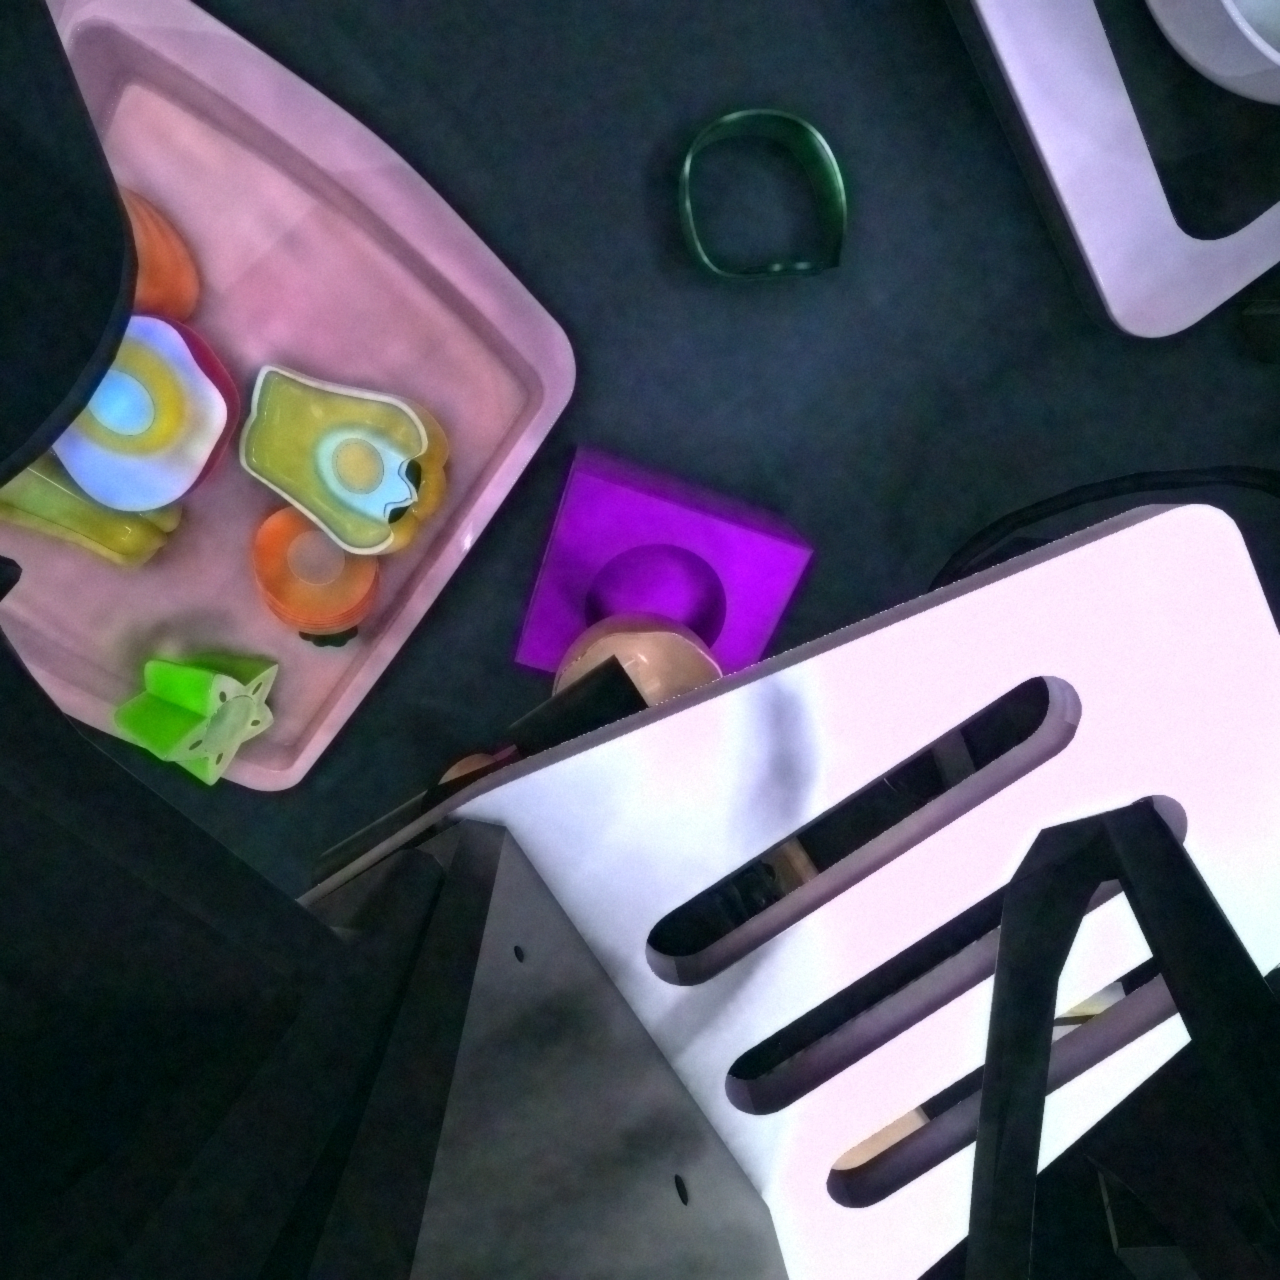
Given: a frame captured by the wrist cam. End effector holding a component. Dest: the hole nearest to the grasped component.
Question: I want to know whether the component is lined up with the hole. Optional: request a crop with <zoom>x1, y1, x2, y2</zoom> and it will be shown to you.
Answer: <zoom>520, 460, 820, 760</zoom>
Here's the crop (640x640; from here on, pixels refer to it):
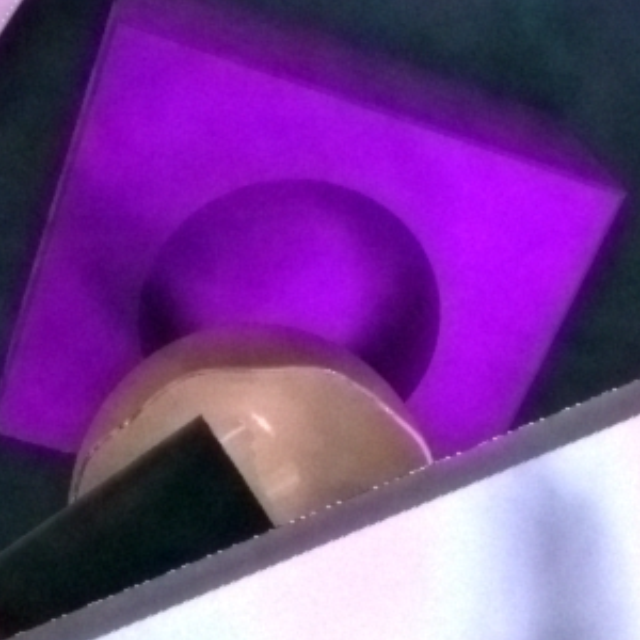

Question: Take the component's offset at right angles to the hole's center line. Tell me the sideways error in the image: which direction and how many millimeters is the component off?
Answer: Left, 8.6 mm

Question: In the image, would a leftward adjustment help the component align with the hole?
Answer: No

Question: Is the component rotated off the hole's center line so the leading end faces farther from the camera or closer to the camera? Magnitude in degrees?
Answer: Closer, 1 degree

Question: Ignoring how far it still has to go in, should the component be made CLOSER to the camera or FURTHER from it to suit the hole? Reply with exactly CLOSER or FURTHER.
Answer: CLOSER

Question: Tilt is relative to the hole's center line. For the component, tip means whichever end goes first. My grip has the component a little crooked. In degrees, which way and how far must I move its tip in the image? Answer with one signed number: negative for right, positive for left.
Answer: -2°

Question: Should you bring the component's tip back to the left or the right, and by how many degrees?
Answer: The right, 2°

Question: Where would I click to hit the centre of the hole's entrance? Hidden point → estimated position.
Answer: (289, 324)

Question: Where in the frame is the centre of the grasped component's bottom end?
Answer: (240, 412)

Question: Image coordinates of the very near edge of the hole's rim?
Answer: (272, 179)

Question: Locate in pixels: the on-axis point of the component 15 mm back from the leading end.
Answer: (248, 469)

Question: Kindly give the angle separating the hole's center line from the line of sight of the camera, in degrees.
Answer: 25 degrees

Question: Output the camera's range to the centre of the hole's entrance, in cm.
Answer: 19.6 cm

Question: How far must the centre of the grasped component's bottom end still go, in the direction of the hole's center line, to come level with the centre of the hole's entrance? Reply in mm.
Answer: 16.5 mm

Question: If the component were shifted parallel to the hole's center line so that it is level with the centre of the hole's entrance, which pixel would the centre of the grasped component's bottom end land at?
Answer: (235, 359)

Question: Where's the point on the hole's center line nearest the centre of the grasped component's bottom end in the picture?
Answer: (298, 374)
